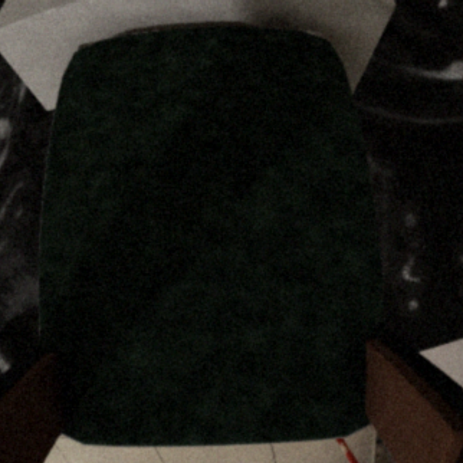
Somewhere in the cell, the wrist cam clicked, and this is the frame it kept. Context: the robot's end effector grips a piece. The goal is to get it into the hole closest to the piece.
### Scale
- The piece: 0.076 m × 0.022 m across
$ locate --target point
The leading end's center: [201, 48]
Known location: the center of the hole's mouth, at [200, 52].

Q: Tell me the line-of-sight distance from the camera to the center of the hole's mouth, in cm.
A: 12.6 cm
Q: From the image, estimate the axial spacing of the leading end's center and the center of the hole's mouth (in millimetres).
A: 7.0 mm
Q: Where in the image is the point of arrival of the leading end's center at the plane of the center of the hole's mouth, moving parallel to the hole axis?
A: [202, 35]
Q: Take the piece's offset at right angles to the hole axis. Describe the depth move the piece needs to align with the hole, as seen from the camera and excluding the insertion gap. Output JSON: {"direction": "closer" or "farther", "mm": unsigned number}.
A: {"direction": "farther", "mm": 7.6}
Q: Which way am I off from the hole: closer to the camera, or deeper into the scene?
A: Closer to the camera.
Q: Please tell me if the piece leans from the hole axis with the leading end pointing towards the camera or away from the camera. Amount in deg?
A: towards, 2 degrees
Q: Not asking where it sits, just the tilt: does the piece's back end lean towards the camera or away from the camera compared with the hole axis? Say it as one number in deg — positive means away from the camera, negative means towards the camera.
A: 2
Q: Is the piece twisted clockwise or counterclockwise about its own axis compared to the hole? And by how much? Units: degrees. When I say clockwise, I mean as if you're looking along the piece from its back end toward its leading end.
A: clockwise, 2 degrees
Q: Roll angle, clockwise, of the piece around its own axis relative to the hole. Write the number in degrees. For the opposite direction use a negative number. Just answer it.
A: 2
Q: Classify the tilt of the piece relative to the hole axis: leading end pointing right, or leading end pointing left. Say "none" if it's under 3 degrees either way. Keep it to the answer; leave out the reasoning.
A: none
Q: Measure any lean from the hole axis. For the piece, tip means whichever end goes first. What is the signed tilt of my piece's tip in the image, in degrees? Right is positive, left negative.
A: -2°
